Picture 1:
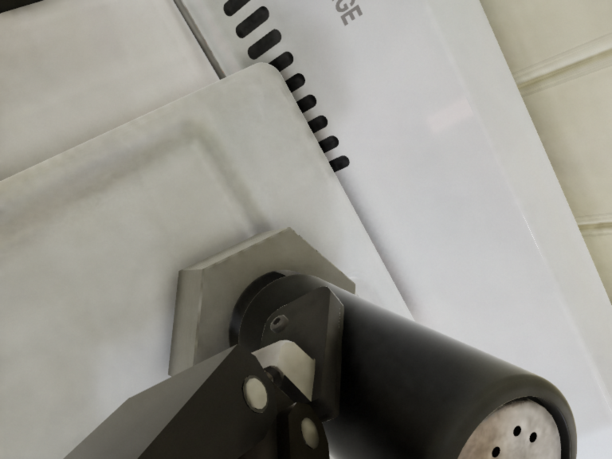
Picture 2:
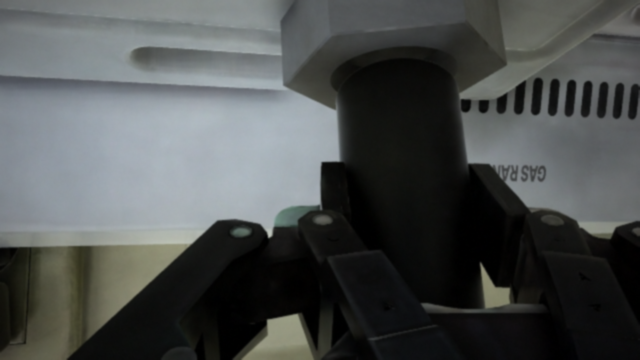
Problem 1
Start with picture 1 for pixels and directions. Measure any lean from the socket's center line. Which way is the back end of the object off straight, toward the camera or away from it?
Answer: Toward the camera, by 4°.

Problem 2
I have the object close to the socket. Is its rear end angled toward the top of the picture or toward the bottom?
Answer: Bottom

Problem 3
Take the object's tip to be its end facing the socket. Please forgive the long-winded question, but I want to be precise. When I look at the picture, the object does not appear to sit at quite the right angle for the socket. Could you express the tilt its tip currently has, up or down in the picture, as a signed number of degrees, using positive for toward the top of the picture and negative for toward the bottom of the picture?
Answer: +13°

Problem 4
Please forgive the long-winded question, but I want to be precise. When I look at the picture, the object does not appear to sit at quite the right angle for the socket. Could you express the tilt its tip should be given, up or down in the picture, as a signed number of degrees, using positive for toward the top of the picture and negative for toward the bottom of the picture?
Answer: -13°
